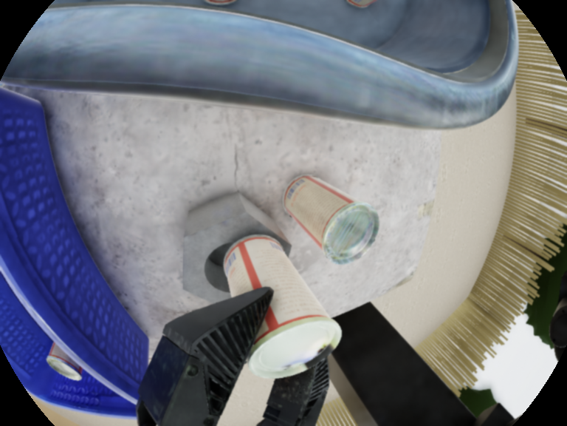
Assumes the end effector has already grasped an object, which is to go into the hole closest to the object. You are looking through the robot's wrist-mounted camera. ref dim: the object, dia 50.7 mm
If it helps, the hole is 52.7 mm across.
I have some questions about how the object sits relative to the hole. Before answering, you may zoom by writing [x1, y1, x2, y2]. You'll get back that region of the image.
[80, 140, 320, 380]
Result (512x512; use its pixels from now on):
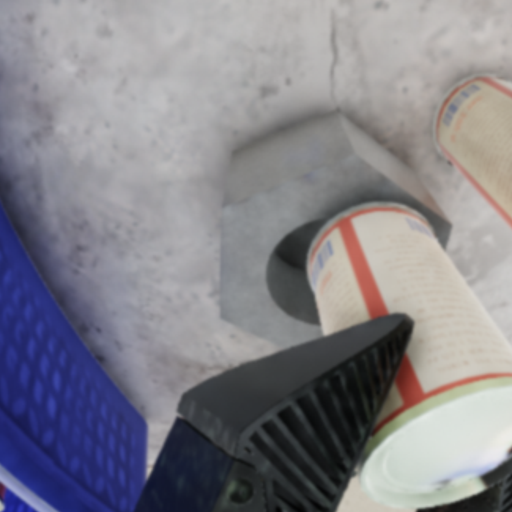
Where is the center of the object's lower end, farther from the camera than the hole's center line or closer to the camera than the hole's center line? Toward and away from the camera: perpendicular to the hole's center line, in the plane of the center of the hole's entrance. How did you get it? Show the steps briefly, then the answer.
Leading end at [373, 261], hole at [333, 275]
Gap along the axis ≈ 4.3 mm
Pushed straight in, it lands at [371, 255]
Its miss has a component of 9.2 px closer to the camera
Scale that way ≈ 2.06 px/mm
Offset = 9.2 / 2.06 = 4.5 mm
Answer: closer
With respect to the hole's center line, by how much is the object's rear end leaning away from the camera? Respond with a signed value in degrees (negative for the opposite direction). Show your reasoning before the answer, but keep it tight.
If it were straight, the object would be seen about 37° from end-on
It's seen about 36° from end-on
Its rear end leans 37 - 36 = 1° closer to the camera, so its leading end points farther from the camera
Answer: -1
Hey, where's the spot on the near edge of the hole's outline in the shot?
[314, 220]
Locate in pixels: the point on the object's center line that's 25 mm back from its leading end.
[391, 302]
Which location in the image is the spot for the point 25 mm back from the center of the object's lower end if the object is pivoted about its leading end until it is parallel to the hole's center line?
[390, 303]
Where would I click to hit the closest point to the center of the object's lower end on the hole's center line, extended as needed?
[335, 282]
